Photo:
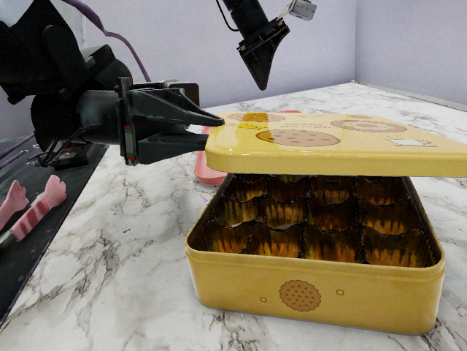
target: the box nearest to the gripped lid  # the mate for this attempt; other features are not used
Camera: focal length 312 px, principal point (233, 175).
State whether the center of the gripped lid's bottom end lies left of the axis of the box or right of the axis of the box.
right
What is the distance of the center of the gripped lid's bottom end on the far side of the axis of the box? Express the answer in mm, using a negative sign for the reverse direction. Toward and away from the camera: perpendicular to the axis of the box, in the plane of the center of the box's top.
+11.0
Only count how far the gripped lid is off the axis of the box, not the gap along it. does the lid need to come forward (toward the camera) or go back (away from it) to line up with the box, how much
forward, 11.0 mm
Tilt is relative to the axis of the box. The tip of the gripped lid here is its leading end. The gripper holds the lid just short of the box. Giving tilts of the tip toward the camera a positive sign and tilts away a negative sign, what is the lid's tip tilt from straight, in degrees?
+8°
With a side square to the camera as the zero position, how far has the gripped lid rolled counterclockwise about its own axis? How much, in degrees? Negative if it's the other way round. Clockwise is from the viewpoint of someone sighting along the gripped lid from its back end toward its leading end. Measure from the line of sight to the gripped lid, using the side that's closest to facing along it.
+16
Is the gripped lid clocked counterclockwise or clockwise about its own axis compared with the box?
counterclockwise
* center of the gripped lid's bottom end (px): (316, 141)
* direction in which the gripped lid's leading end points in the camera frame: [-0.02, 0.95, 0.32]
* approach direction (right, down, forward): [0.14, 0.89, 0.43]
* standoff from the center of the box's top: 45.8 mm
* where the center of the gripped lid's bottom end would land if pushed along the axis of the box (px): (317, 187)
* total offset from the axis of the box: 14.7 mm
